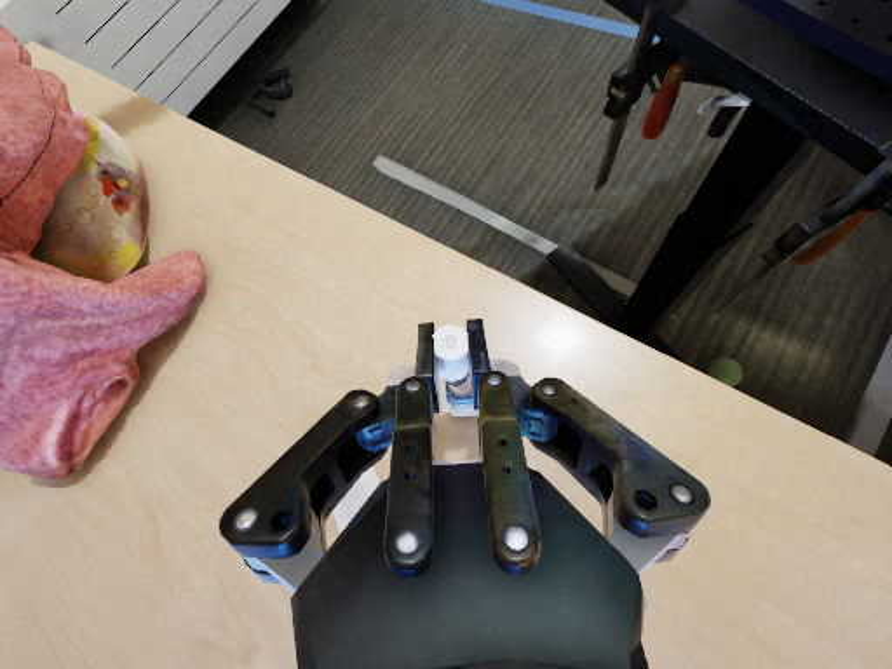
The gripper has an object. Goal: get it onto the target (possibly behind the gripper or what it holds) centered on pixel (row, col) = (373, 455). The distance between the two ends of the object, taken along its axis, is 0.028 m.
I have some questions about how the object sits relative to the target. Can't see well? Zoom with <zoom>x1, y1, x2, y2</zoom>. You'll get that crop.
<zoom>350, 260, 530, 440</zoom>
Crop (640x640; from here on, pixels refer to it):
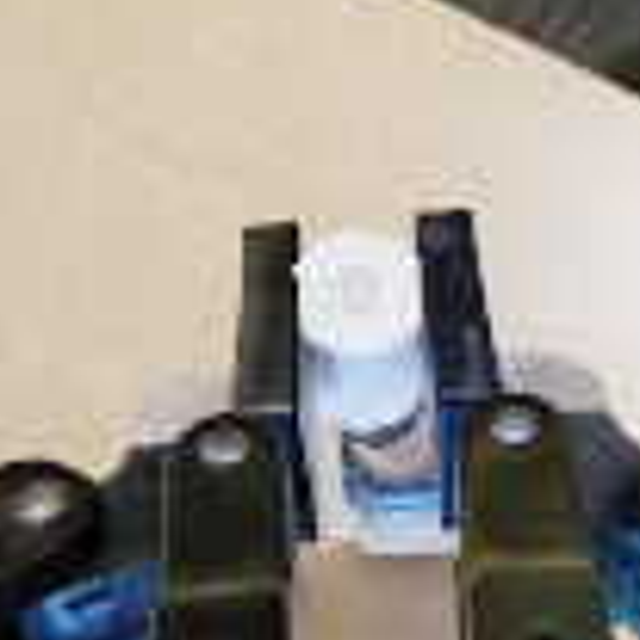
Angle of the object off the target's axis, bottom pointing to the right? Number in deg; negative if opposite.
-8.0
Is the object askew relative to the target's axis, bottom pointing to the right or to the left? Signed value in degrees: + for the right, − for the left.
-8.0
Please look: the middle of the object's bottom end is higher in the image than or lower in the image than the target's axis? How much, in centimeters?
Higher, 0.4 cm
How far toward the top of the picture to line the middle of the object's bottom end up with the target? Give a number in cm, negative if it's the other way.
-0.4
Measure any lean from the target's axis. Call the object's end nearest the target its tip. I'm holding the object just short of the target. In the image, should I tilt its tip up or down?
Up
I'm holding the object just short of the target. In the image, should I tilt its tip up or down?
Up
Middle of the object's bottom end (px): [365, 368]
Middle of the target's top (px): [376, 401]
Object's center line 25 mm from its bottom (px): [359, 299]
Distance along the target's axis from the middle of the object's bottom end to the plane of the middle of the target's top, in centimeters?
Hard to tell at this size: about 0 to 1.7 cm. A closer look would settle it.
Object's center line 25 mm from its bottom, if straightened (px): [331, 318]
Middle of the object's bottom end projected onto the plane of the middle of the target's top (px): [371, 376]
